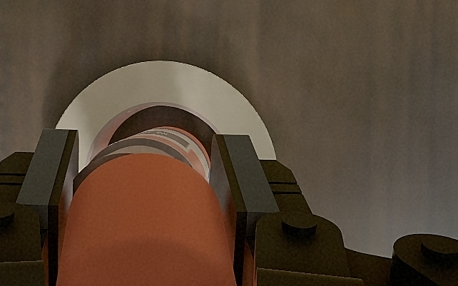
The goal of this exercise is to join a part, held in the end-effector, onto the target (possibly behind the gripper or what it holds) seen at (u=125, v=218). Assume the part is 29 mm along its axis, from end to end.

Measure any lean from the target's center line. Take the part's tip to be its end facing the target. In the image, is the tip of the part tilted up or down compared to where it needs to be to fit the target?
up
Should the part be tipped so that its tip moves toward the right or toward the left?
Its tip should move toward the right.
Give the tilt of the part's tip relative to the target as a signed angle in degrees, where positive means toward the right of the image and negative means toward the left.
-6°
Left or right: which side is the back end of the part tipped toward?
Right
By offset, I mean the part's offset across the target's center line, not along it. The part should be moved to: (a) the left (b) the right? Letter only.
a
